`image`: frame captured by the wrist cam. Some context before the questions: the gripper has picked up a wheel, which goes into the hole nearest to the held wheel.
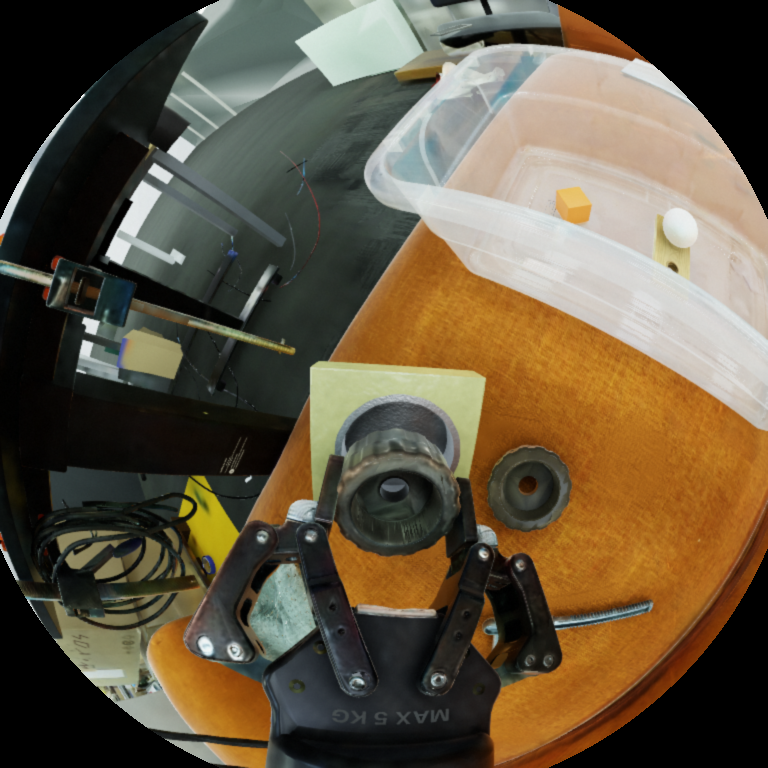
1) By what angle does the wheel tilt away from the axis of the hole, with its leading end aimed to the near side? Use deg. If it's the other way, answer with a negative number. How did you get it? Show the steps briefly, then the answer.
If it were straight, the wheel would be seen about 32° from end-on
It's seen about 28° from end-on
Its rear end leans 32 - 28 = 4° to the near side, so its leading end points to the far side
Answer: -4
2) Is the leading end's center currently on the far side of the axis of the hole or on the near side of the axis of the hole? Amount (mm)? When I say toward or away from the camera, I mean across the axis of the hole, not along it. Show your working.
Leading end at [393, 480], hole at [398, 455]
Gap along the axis ≈ 11.6 mm
Pushed straight in, it lands at [392, 469]
Its miss has a component of 13.3 px to the far side
Scale that way ≈ 1.52 px/mm
Offset = 13.3 / 1.52 = 8.8 mm
Answer: Far side, 8.8 mm
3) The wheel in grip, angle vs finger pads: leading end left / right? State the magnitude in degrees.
Right, 1°
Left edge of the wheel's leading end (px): [338, 485]
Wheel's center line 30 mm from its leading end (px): [397, 511]
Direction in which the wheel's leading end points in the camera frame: [-0.03, -0.16, 0.99]
